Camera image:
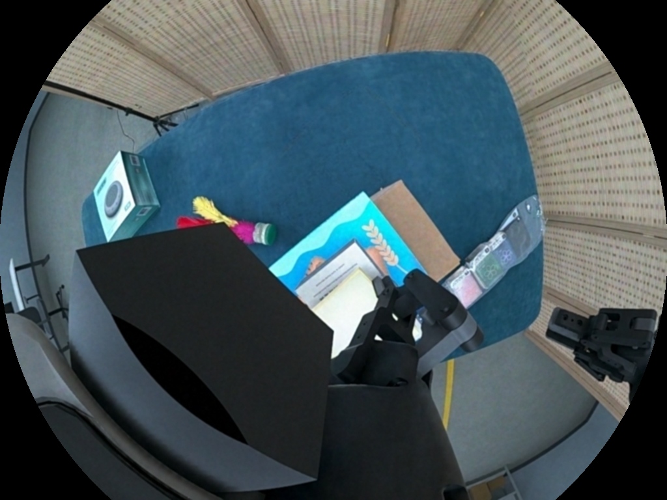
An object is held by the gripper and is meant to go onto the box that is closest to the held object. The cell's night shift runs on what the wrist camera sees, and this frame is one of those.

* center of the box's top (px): (364, 314)
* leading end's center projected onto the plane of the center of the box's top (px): (358, 321)
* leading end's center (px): (358, 322)
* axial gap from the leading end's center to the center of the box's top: 2 mm
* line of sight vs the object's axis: 28°

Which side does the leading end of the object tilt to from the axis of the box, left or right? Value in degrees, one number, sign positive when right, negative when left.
-1

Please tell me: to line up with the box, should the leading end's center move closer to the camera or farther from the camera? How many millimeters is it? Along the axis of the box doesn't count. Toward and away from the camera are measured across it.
6 mm closer
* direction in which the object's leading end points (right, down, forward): [0.05, -0.18, 0.98]

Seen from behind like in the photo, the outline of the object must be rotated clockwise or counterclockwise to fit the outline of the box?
clockwise

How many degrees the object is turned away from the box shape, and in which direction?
5° counterclockwise
